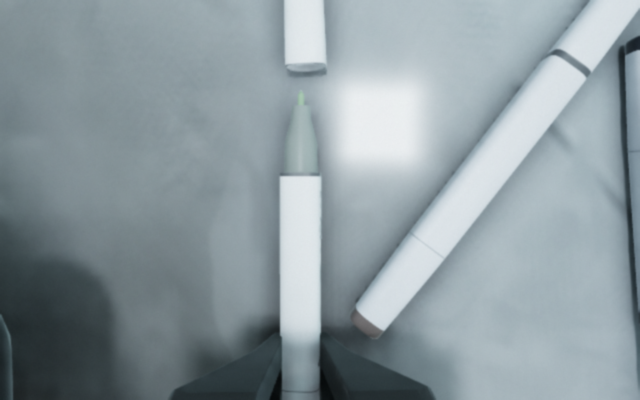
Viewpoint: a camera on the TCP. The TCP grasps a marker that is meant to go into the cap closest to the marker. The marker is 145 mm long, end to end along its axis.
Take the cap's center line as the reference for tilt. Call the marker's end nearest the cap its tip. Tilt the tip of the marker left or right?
Left

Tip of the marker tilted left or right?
Right

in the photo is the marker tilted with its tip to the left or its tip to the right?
right

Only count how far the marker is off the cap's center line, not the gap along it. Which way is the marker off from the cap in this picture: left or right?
left

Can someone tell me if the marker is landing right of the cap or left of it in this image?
It's landing left of it.
